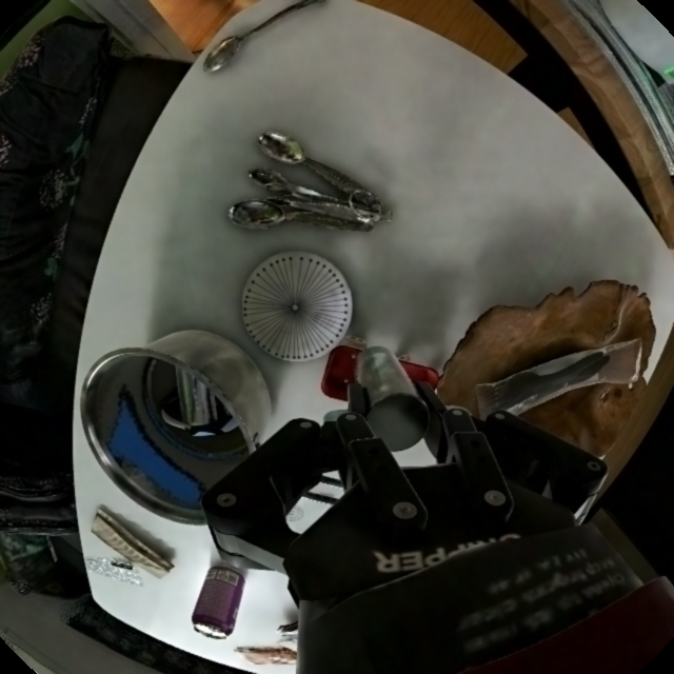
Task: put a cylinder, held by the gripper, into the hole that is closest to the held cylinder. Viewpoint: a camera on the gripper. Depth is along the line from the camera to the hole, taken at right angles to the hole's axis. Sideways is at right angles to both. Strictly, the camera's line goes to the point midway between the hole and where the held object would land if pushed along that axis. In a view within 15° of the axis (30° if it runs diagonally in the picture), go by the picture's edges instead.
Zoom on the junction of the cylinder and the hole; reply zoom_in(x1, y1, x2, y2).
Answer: zoom_in(290, 230, 520, 460)
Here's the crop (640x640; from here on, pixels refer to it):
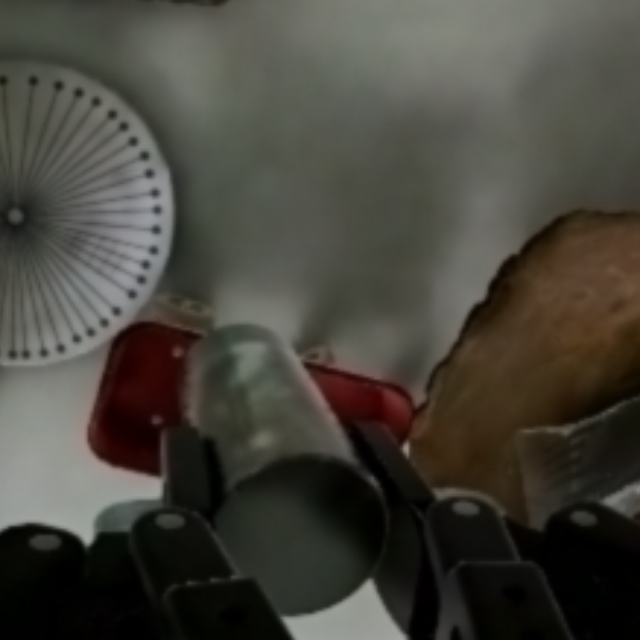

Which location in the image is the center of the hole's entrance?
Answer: (254, 427)

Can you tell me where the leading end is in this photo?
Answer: (239, 383)

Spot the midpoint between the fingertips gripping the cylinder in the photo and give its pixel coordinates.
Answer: (271, 467)

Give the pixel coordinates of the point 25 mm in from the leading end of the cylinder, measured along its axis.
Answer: (253, 420)

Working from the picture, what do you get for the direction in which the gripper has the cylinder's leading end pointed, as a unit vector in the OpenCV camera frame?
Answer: [-0.01, -0.24, 0.97]

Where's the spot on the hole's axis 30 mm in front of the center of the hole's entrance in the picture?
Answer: (269, 469)

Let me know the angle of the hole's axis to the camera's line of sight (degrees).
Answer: 24

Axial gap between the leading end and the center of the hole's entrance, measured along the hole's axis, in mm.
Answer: 36.9 mm

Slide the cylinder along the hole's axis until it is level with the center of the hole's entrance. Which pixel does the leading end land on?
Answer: (224, 341)

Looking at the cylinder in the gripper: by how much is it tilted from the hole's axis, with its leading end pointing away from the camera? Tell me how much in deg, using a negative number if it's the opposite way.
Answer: 0

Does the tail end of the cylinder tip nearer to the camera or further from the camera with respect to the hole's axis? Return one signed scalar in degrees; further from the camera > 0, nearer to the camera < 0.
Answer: 0

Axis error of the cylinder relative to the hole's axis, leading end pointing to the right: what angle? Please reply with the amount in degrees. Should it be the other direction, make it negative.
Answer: -1

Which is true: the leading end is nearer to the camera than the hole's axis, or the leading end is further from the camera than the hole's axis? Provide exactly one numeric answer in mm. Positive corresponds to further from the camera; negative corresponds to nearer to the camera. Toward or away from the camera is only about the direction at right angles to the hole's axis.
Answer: -29.6

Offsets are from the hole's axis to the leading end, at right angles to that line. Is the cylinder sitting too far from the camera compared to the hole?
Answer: No
